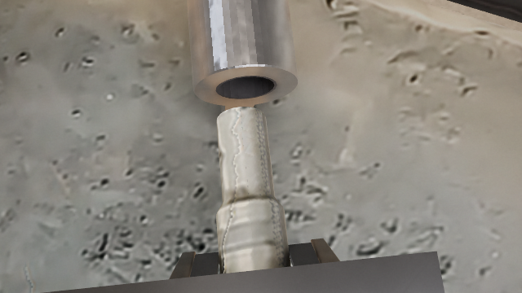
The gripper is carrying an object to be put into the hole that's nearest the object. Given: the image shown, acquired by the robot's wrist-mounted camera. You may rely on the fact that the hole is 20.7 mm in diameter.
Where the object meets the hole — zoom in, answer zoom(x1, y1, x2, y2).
zoom(110, 3, 400, 293)
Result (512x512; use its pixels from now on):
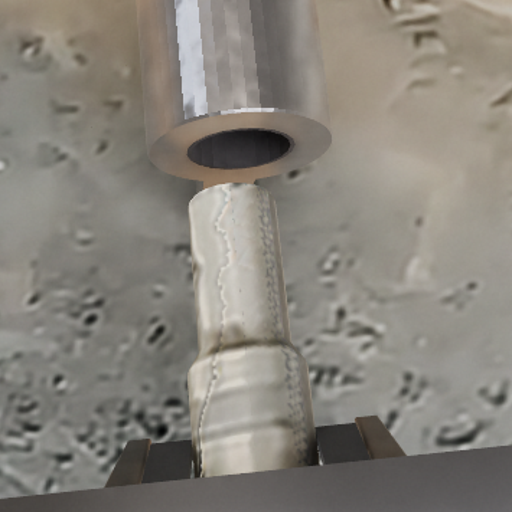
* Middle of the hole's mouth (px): (241, 149)
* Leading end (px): (231, 202)
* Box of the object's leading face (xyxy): [187, 181, 274, 220]
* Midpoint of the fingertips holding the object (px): (258, 484)
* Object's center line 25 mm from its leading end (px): (242, 315)
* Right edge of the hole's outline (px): (290, 145)
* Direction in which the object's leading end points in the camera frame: [-0.10, -0.91, 0.39]
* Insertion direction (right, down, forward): [-0.10, -0.96, 0.26]
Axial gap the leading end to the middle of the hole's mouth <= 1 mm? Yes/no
No
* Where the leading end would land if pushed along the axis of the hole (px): (226, 151)
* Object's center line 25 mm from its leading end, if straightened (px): (242, 320)
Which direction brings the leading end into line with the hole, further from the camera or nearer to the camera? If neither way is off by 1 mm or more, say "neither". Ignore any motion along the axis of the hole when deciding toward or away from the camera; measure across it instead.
neither
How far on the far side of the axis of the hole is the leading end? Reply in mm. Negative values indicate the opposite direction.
0.0
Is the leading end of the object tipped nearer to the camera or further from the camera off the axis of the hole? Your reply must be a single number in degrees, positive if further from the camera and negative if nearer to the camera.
8
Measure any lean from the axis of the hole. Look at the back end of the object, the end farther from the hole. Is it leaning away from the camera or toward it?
Toward it
